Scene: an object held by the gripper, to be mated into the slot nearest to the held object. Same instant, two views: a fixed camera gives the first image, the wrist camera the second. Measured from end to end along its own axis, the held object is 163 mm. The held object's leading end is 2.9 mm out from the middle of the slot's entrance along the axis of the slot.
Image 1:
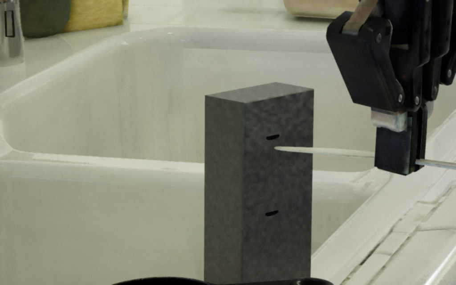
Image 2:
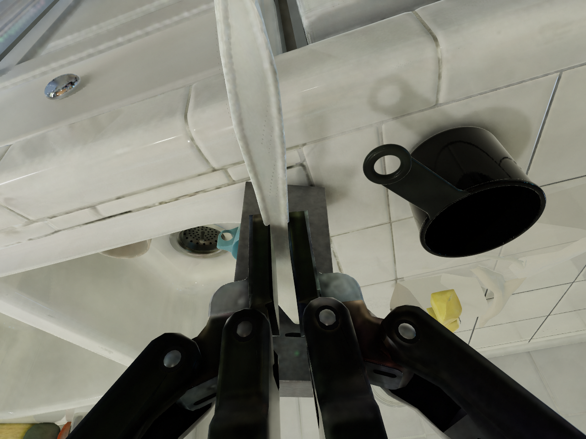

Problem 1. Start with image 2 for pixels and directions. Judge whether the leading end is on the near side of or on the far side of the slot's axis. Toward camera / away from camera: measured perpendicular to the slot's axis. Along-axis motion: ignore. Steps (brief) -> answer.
Image 2: leading end at (298, 323), slot at (295, 334)
Image 1: leading end at (274, 147), slot at (272, 137)
Let g be the gap along the axis, d the offset away from image 2's camera, and s the offset to the right in image 2
s ≈ 0.0 mm
In image 2 it looks 6.0 mm out along the axis: 0.39 g + 0.92 d = 6.0
In image 1 it looks 2.1 mm out along the axis: 0.75 g - 0.01 d - 0.66 s = 2.1
Solving: g = 2.9 mm, d = 5.3 mm
So: far side
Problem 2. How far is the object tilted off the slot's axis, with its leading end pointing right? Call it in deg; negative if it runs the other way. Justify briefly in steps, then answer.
Leading end at (298, 323)
50 mm back along its center line: (290, 278)
If it were straight, that would be at (313, 276)
The difference has a component of 20.7 px left
At about 2.31 px/mm, that's 20.7 / 2.31 = 9.0 mm
Its rear end leans asin(9.0 / 50) = 10° that way, so its leading end points right
So: 10
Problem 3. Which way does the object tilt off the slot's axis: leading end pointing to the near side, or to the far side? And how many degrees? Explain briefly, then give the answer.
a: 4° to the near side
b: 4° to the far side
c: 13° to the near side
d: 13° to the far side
Leading end at (298, 323)
50 mm back along its center line: (290, 278)
If it were straight, that would be at (313, 276)
The difference has a component of 7.3 px to the near side
At about 1.98 px/mm, that's 7.3 / 1.98 = 3.7 mm
Its rear end leans asin(3.7 / 50) = 4° that way, so its leading end points to the far side
So: b
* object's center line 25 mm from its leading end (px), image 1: (312, 152)
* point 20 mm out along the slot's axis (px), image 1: (298, 142)
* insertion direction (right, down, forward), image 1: [-0.72, -0.15, 0.67]
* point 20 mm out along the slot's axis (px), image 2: (300, 319)
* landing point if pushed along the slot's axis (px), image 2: (298, 325)
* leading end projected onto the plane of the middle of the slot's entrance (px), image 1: (270, 146)
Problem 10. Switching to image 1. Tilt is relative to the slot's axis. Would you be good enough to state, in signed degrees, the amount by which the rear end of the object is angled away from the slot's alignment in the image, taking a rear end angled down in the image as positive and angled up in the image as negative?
-4°
